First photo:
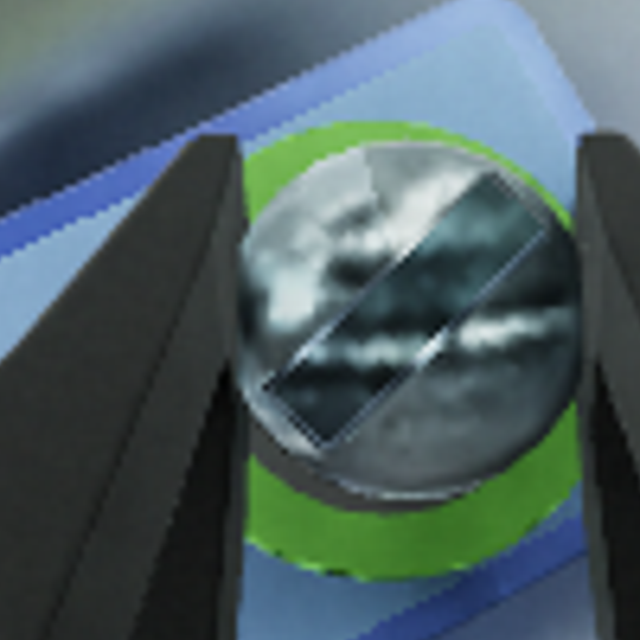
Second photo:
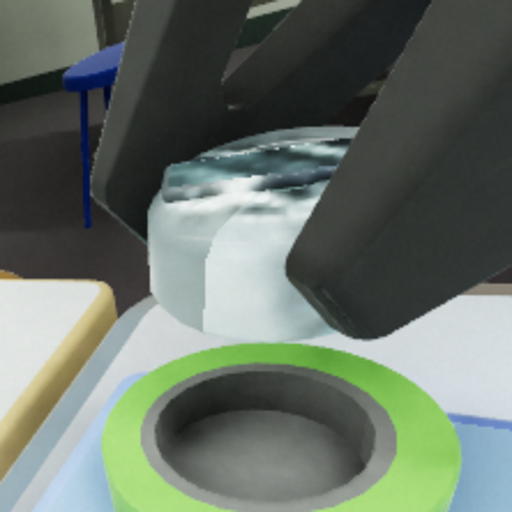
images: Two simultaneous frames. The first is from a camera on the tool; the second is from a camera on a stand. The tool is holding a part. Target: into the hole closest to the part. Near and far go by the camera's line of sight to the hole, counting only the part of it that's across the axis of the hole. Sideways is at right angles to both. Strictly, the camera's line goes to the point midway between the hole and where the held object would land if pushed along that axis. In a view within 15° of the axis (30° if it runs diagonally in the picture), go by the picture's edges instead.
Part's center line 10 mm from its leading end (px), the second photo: [280, 184]
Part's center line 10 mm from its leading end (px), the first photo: [409, 313]
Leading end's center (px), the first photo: [409, 332]
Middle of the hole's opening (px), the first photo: [383, 345]
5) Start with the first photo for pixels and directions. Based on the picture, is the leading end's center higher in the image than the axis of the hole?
No
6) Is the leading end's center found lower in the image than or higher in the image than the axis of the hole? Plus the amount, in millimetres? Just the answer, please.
Lower, 1.6 mm
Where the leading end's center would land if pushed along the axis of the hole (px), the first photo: [385, 366]
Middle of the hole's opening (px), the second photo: [255, 429]
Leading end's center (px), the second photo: [268, 275]
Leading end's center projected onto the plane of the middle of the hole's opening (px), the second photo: [265, 422]
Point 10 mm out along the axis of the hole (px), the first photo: [393, 329]
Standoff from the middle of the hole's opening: 21.6 mm
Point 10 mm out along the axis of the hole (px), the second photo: [256, 369]
